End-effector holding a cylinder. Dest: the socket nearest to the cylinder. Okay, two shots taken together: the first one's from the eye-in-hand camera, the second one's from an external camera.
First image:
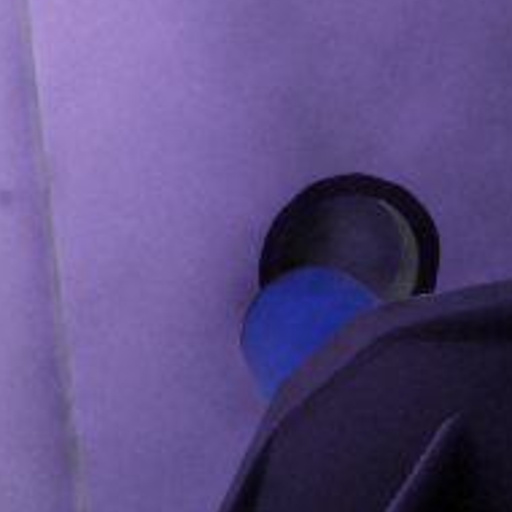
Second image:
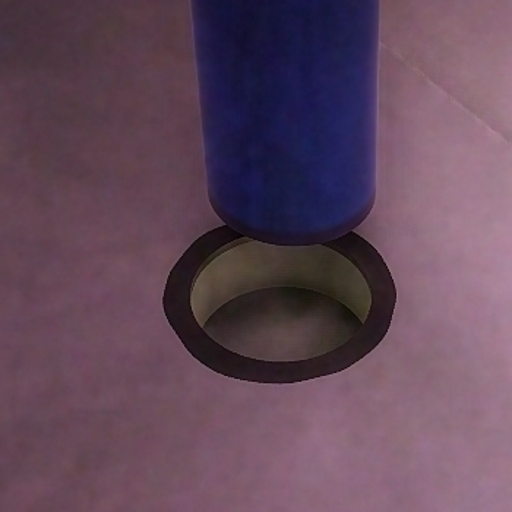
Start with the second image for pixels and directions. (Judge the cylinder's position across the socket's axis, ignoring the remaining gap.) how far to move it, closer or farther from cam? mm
closer, 8.8 mm
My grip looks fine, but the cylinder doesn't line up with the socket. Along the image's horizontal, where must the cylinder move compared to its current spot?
To the left of it.
